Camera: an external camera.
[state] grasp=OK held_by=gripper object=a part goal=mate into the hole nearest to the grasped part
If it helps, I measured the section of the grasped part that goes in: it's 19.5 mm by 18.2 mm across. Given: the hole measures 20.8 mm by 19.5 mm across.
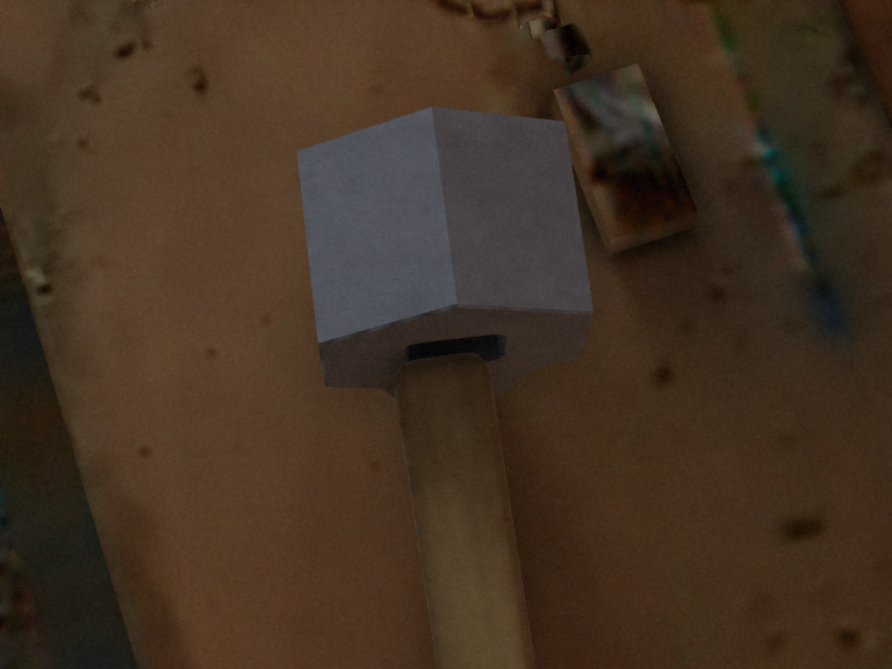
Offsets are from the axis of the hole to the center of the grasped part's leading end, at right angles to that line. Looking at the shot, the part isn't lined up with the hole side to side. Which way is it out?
Left
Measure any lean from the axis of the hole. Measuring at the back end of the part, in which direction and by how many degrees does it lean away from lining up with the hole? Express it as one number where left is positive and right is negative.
-2°
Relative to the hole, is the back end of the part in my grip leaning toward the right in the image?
Yes
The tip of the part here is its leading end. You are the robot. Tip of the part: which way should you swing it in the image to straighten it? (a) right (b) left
a
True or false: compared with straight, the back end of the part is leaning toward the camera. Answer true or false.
true
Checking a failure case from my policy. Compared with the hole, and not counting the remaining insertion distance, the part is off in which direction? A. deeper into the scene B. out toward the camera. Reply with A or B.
A
